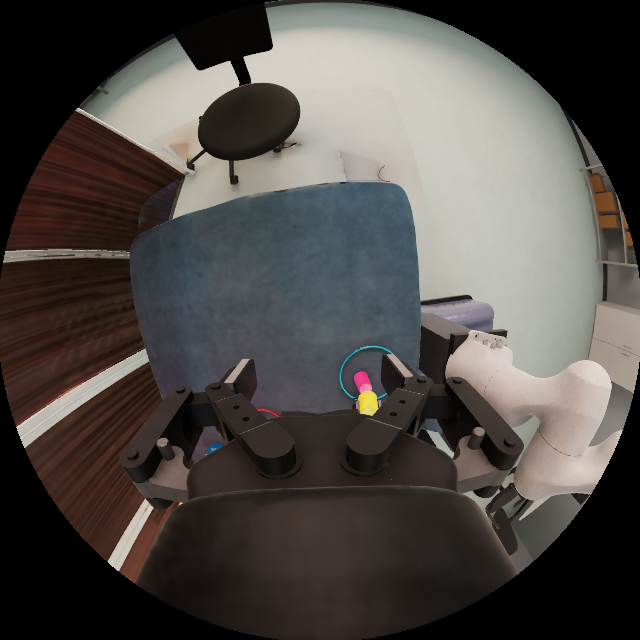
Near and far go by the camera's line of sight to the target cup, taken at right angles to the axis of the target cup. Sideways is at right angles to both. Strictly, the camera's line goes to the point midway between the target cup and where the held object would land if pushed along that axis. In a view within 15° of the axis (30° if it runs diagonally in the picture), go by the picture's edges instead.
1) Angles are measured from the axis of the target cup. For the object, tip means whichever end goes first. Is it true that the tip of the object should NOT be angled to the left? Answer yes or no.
no
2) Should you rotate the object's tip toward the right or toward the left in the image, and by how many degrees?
Toward the left, 8°
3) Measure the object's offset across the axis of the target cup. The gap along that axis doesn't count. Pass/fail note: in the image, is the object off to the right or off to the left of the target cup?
Off to the left
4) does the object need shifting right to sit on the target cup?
yes
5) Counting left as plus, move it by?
-3.3 mm
